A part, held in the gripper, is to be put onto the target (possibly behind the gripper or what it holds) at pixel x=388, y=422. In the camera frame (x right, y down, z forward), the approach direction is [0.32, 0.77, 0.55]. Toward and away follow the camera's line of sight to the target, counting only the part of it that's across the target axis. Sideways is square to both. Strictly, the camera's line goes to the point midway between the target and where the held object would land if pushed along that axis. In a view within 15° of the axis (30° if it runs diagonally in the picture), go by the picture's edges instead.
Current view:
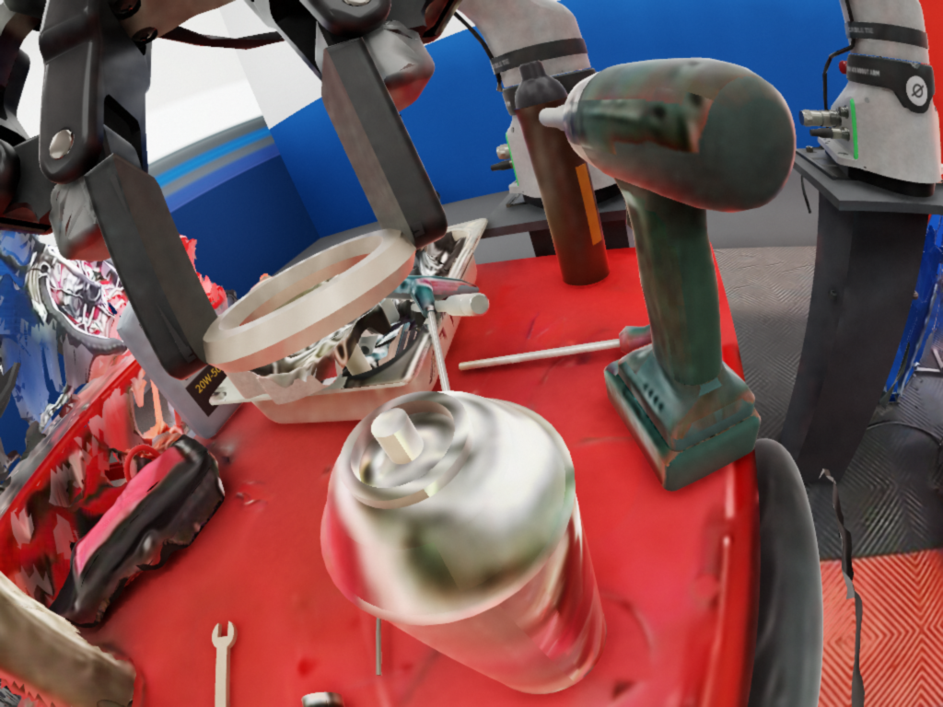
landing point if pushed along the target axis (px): (380, 417)
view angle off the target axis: 53°
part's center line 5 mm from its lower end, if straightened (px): (299, 281)
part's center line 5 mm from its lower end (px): (299, 280)
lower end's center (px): (312, 305)
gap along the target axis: 27.6 mm
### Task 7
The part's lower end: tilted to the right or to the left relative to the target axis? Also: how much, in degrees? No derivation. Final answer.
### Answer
left, 2°
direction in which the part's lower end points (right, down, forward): [0.33, 0.81, 0.48]
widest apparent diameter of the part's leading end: 229 px
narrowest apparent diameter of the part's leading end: 56 px
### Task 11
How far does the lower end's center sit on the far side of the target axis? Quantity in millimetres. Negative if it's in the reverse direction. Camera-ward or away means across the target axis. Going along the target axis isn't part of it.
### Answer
2.8
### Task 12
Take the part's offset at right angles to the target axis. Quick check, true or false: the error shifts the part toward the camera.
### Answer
False
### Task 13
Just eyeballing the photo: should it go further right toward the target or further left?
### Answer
It should go further right.
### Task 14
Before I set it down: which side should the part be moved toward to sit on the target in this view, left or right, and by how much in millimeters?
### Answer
Right, 0.9 millimeters
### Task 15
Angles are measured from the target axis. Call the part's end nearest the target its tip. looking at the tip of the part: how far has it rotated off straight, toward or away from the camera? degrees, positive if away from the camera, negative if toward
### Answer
-4°
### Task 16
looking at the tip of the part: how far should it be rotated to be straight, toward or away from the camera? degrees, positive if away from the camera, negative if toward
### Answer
+4°
